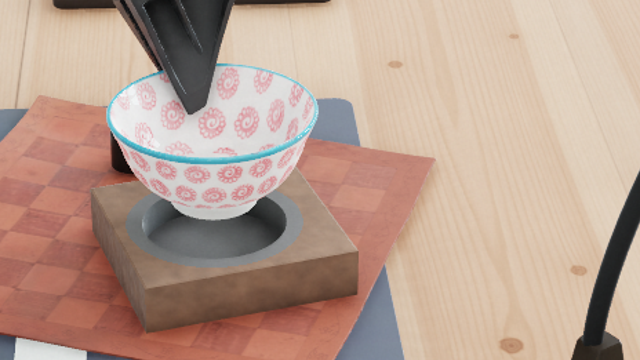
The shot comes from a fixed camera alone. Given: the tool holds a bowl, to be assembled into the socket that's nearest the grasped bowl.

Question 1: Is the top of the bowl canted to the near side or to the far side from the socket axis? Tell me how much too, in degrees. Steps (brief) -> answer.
If it were straight, the bowl would be seen about 61° from end-on
It's seen about 61° from end-on
Its top leans 61 - 61 = 0°
Final answer: 0°
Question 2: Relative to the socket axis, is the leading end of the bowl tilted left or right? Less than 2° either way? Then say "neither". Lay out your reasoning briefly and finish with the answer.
Leading end at (214, 199)
50 mm back along its center line: (212, 122)
If it were straight, that would be at (212, 122)
The difference has a component of 0.7 px left
At about 1.76 px/mm, that's 0.7 / 1.76 = 0.4 mm
Its top leans asin(0.4 / 50) = 0° that way
Final answer: neither
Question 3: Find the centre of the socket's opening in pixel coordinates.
(214, 221)
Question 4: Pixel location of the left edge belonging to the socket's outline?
(142, 223)
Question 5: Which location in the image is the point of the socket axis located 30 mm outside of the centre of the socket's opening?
(213, 176)
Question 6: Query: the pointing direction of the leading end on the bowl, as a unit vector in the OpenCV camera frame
[0.03, 0.87, 0.50]
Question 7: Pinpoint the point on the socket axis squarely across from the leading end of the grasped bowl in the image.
(213, 197)
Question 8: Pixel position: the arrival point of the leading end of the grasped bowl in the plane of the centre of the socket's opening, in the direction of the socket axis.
(214, 222)
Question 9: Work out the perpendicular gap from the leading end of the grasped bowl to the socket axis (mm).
1.5 mm
